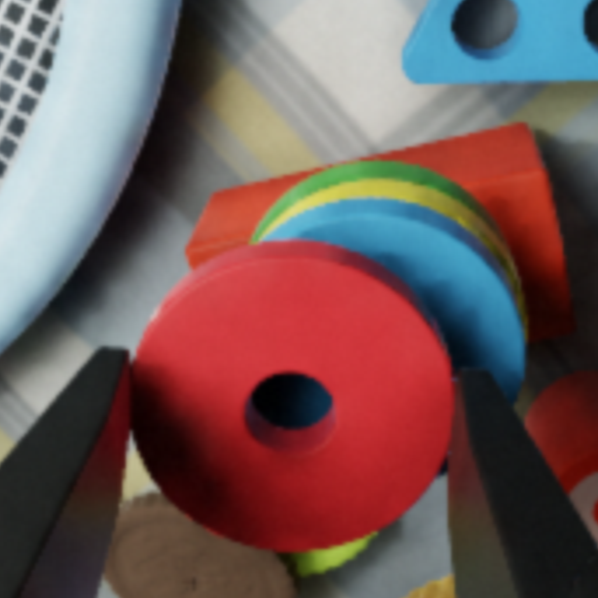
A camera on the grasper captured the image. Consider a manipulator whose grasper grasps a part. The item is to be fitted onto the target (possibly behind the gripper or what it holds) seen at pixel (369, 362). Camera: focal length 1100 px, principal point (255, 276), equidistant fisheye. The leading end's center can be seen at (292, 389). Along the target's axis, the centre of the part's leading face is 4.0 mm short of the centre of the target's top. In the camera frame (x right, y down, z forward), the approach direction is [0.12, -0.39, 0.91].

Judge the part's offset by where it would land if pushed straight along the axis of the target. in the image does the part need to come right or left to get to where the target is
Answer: right

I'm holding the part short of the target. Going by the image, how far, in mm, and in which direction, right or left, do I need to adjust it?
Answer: 10 mm, right

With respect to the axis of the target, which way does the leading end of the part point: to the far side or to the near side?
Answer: far side

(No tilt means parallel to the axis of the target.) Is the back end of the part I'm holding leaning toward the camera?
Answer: Yes.

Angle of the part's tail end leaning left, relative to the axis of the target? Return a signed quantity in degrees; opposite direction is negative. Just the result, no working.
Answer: -3

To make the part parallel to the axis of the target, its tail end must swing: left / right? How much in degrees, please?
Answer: 3° left

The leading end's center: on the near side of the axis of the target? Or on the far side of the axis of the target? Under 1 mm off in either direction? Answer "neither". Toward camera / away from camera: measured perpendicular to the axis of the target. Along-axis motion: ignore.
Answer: far side

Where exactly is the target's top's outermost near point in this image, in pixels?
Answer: (391, 214)

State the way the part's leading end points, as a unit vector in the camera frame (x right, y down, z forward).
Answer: [0.07, -0.33, 0.94]

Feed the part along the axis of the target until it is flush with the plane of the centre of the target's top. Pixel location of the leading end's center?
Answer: (295, 375)
